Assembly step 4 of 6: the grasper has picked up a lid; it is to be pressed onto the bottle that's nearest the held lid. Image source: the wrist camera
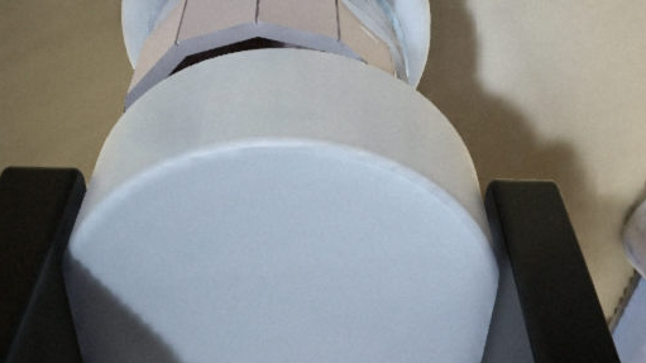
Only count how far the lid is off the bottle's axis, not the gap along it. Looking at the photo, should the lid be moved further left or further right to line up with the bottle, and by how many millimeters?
Further left, 3 mm
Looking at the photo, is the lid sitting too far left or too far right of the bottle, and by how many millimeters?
Too far right, 3 mm
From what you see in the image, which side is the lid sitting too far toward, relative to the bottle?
The right
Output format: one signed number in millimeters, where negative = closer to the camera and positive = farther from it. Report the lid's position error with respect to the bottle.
-2
